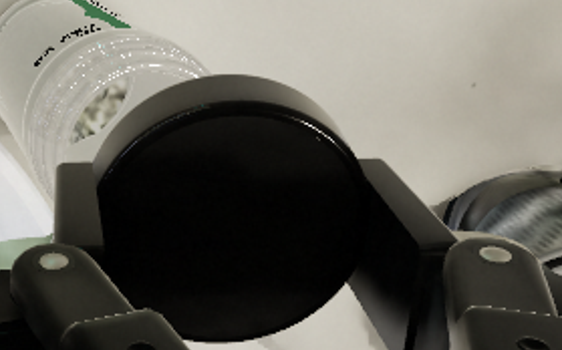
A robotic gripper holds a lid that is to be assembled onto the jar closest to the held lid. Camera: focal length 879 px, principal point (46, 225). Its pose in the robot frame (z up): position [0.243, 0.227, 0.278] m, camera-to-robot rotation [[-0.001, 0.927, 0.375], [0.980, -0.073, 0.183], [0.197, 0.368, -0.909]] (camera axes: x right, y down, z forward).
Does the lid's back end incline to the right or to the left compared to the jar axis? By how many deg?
13 degrees left
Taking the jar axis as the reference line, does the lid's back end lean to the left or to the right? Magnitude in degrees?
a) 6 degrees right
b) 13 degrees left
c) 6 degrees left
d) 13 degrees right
b
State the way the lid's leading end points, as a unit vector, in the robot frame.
[-0.15, 0.22, -0.96]
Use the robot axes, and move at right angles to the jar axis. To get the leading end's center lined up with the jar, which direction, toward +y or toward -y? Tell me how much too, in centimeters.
0.4 cm -y
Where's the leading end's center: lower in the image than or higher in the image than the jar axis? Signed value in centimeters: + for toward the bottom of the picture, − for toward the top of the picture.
-0.1
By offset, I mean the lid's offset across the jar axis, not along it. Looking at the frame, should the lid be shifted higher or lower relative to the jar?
Lower
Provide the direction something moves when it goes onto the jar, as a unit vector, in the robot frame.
[0.00, 0.00, -1.00]
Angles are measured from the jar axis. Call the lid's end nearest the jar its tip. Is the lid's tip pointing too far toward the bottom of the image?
No
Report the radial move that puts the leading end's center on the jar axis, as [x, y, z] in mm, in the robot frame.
[1.2, -3.5, 0.0]
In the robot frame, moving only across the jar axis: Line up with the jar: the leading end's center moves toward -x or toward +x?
+x
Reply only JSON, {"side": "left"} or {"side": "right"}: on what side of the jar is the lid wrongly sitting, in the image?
{"side": "right"}
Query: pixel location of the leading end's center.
(218, 198)
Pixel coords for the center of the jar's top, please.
(148, 156)
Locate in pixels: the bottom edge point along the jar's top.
(144, 245)
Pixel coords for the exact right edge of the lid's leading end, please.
(351, 204)
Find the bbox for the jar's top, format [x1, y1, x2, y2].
[53, 59, 240, 245]
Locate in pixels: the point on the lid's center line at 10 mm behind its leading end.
(225, 225)
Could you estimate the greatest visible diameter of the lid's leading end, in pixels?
271
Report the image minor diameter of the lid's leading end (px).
229
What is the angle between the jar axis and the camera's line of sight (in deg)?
25
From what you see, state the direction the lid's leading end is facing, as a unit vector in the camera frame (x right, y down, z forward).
[0.03, -0.51, 0.86]
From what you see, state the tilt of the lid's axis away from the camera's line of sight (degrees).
30
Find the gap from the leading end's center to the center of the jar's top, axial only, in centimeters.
3.2
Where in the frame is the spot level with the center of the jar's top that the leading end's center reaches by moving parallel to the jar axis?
(164, 150)
